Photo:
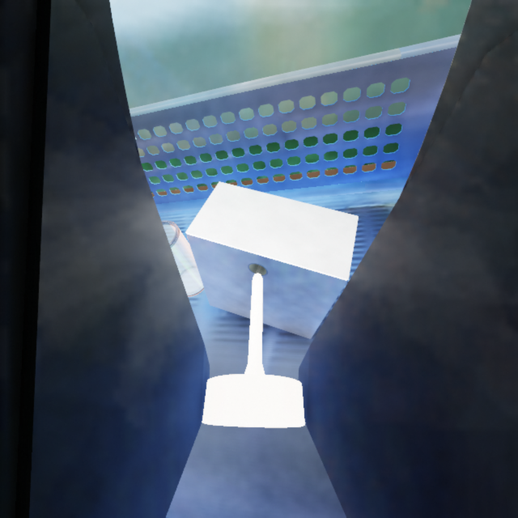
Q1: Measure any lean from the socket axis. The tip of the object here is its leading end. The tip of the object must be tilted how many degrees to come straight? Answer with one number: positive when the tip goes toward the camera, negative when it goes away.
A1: +4°

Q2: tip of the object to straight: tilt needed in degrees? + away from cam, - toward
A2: -4°

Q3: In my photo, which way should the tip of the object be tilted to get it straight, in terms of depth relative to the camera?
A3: Toward the camera

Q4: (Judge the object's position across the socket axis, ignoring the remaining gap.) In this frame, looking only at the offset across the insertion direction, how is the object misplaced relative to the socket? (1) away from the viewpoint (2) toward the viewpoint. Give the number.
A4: 1

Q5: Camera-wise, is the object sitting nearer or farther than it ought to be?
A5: farther

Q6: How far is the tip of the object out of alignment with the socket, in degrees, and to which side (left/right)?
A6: 17 degrees, left

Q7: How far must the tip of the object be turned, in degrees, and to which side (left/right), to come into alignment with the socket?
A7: 17 degrees, right

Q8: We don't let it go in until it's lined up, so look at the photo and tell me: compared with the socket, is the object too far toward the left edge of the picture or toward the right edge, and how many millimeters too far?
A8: Toward the right edge, 0.9 mm
